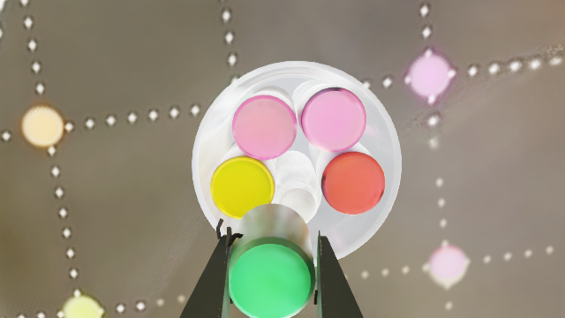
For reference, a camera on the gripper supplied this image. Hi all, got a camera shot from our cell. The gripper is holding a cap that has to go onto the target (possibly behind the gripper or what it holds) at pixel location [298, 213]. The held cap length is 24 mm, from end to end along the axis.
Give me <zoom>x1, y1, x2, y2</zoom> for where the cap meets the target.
<zoom>220, 180, 350, 310</zoom>
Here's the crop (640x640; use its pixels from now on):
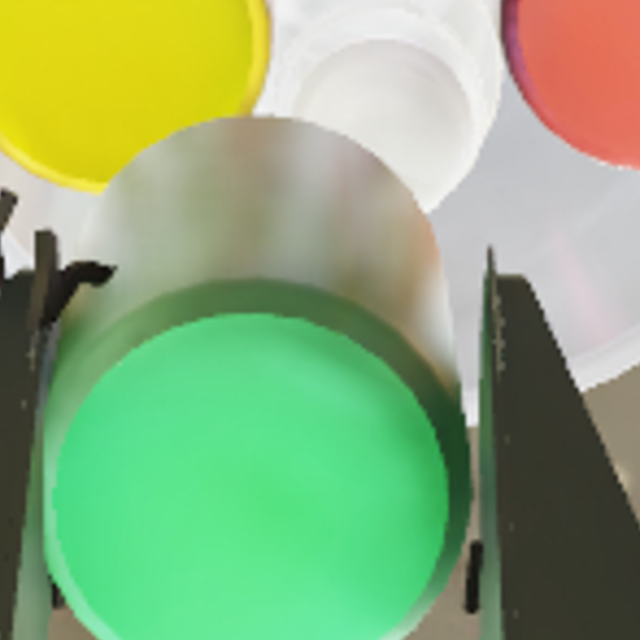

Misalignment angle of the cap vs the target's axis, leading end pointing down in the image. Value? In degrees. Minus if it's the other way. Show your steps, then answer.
Leading end at [257, 296]
20 mm back along its center line: [251, 467]
If it were straight, that would be at [253, 438]
The difference has a component of 29.1 px down in the image
At about 25.78 px/mm, that's 29.1 / 25.78 = 1.1 mm
Its tail end leans asin(1.1 / 20) = 3° that way, so its leading end points up in the image
So: -3

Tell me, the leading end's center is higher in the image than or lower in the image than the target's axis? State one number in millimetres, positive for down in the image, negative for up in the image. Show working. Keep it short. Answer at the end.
Leading end at [257, 296], target at [386, 162]
Gap along the axis ≈ 34.4 mm
Pushed straight on, it lands at [261, 126]
Its miss has a component of 37.0 px up in the image
Scale that way ≈ 18.17 px/mm
Offset = 37.0 / 18.17 = 2.0 mm
So: -2.0

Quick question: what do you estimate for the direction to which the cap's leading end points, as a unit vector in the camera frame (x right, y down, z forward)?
[-0.01, -0.20, 0.98]

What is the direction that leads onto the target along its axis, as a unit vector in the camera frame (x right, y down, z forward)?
[-0.01, -0.15, 0.99]

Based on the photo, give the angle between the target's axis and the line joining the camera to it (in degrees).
13

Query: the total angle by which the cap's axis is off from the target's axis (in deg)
3
